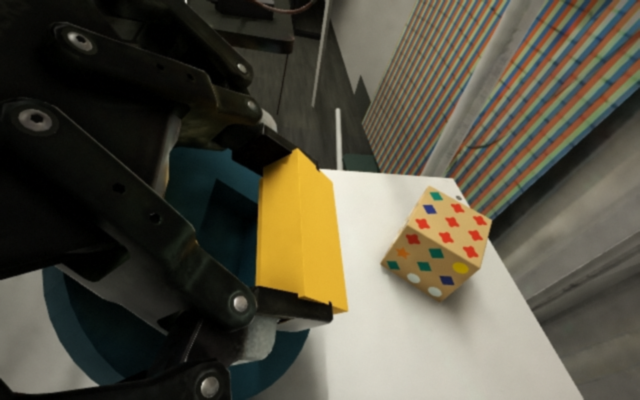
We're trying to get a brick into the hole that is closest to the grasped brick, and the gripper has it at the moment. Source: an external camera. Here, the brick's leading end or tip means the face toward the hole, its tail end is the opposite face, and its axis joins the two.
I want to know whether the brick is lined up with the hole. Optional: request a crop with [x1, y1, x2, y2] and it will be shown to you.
[110, 140, 370, 400]
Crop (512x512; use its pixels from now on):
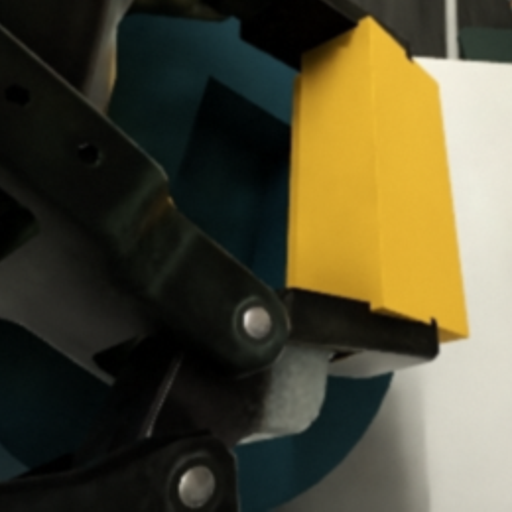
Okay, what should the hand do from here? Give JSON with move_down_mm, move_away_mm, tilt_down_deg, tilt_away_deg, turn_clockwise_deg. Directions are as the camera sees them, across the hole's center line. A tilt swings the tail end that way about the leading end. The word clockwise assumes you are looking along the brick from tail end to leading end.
{"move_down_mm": -7.7, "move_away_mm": -7.0, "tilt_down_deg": -7, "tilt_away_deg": -7, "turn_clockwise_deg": 9}
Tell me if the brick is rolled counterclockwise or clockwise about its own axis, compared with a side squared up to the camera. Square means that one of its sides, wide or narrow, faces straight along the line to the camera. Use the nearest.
Clockwise
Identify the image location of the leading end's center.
[327, 201]
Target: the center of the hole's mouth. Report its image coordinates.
[236, 211]
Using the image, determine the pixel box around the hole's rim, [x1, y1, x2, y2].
[127, 75, 306, 371]
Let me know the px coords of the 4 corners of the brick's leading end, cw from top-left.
[292, 70], [357, 117], [365, 343], [283, 322]
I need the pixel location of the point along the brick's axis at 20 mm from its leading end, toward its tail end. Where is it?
[402, 175]
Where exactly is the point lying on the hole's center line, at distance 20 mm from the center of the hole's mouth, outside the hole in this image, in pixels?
[291, 181]
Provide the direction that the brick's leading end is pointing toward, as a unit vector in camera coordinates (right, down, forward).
[-0.86, 0.33, 0.40]
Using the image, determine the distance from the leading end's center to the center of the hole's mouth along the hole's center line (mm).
20.4 mm
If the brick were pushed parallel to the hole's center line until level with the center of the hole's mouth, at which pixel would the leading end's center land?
[271, 229]
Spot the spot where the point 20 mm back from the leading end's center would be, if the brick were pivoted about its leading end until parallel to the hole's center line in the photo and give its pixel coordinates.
[392, 168]
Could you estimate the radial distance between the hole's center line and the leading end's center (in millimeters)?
10.4 mm
